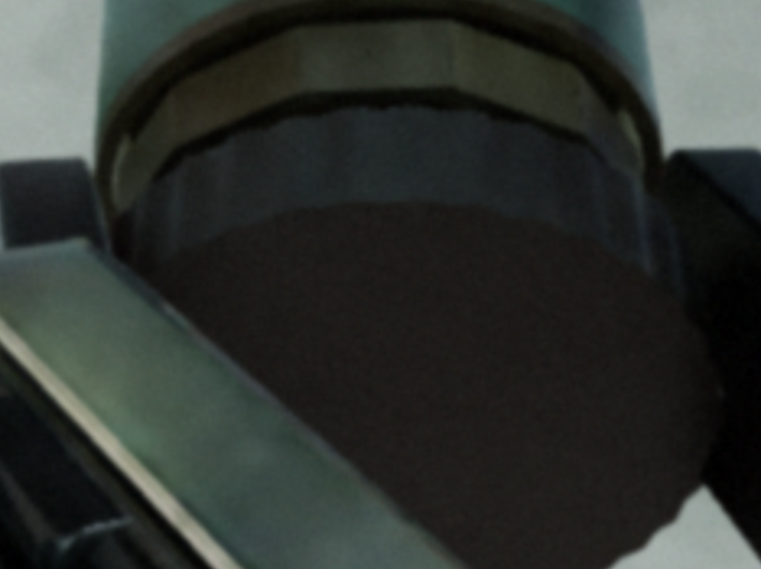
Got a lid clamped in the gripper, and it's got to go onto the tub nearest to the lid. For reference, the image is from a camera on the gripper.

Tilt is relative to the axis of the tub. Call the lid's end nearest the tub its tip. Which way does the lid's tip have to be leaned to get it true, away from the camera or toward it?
Toward
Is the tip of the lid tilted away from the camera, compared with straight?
Yes
